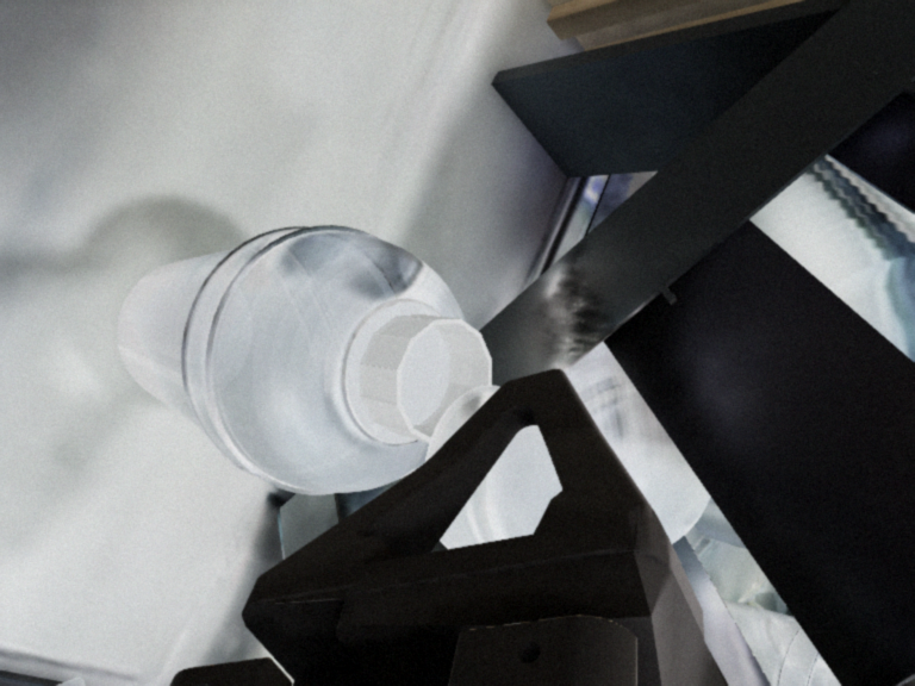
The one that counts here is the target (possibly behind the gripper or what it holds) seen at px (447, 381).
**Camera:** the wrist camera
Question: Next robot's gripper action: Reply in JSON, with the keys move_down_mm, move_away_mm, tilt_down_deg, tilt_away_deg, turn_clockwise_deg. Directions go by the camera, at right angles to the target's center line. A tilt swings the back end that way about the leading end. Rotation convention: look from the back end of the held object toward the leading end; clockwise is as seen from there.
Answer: {"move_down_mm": -20.3, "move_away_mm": 6.8, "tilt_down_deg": 5, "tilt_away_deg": -3, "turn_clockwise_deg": 0}
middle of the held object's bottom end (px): (486, 470)
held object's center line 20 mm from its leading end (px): (550, 483)
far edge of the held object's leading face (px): (538, 481)
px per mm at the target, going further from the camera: 2.6
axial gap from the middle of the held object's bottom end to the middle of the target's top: 30.1 mm
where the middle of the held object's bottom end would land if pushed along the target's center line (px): (411, 447)
